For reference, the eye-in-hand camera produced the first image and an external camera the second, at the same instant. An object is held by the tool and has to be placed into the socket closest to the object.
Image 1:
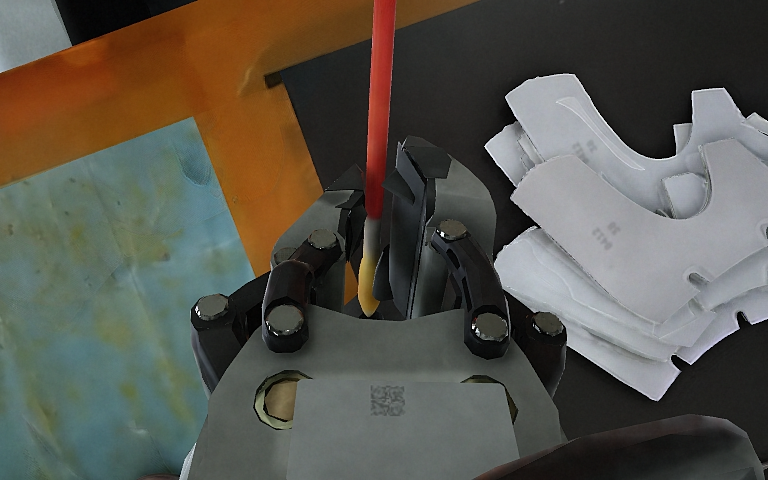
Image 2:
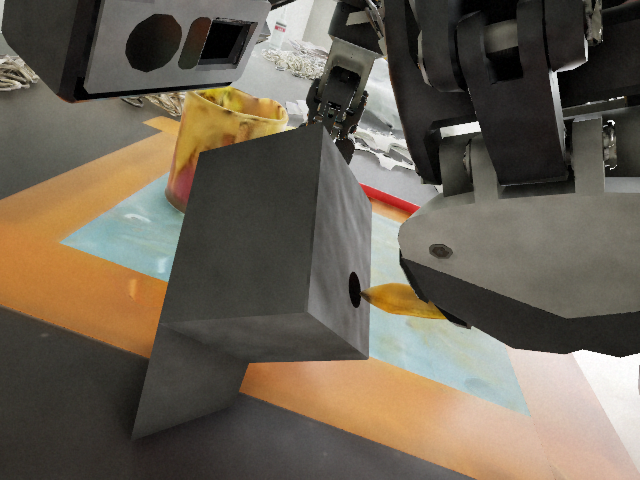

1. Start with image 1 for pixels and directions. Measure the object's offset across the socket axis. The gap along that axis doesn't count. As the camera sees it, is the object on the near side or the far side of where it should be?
the far side

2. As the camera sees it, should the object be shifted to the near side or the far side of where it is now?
the near side

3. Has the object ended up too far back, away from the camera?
Yes

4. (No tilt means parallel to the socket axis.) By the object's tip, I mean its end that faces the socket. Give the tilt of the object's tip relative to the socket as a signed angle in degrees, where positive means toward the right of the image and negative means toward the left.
-11.9°

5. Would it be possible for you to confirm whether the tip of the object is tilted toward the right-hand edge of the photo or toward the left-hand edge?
It is tilted toward the left-hand edge.

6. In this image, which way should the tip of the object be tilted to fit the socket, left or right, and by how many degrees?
Right, 11.9 degrees

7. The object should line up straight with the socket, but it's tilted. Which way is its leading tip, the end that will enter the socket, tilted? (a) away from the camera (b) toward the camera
b
